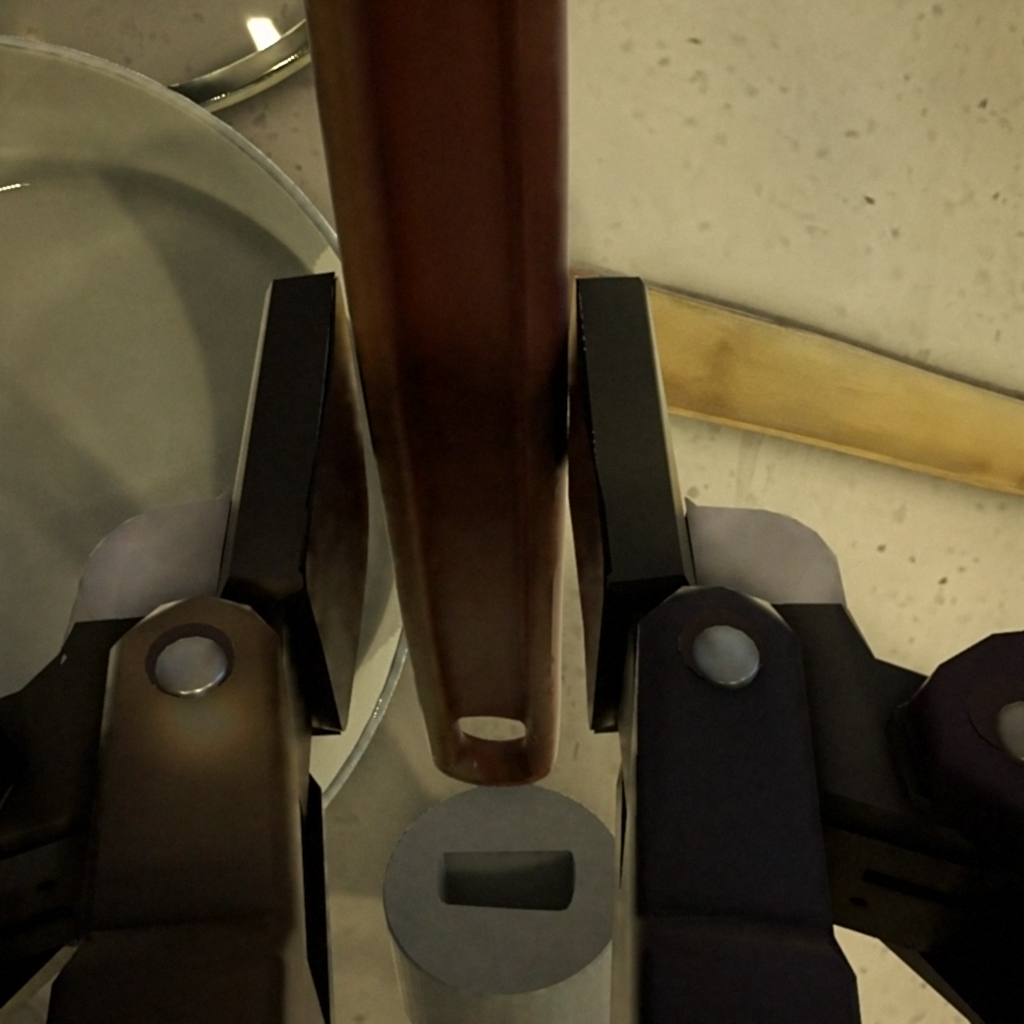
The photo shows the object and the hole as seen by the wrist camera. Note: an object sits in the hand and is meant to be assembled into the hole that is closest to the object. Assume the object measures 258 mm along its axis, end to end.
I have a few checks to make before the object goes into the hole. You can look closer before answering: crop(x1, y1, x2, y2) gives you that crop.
crop(230, 394, 860, 1024)
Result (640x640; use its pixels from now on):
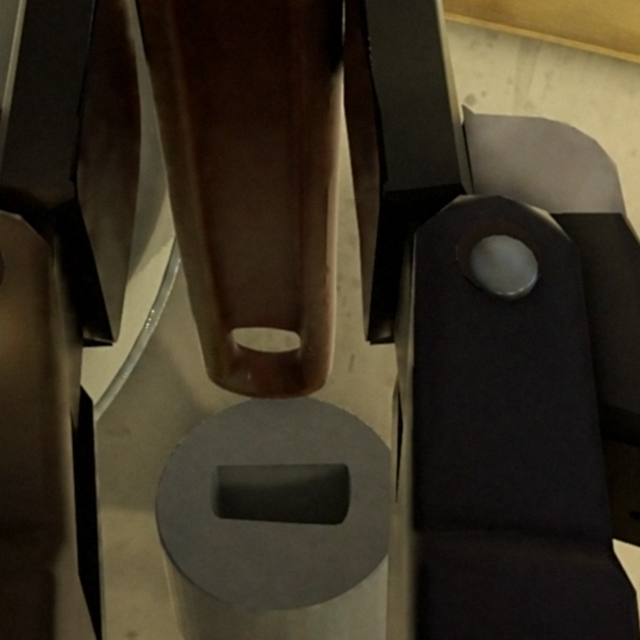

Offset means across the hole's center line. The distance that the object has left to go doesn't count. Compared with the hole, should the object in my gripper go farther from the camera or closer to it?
It should go farther from the camera.

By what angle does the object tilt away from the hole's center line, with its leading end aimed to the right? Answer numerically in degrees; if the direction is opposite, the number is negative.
0

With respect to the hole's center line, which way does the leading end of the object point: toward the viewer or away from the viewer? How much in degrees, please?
18 degrees away

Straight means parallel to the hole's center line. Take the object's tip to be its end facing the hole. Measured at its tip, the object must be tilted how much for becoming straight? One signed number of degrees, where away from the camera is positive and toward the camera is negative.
-18°

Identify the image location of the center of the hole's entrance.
(280, 494)

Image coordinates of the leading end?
(270, 381)

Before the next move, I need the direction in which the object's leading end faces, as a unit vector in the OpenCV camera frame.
[0.01, 0.55, 0.84]

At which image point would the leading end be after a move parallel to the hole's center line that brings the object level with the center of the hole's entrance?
(279, 505)
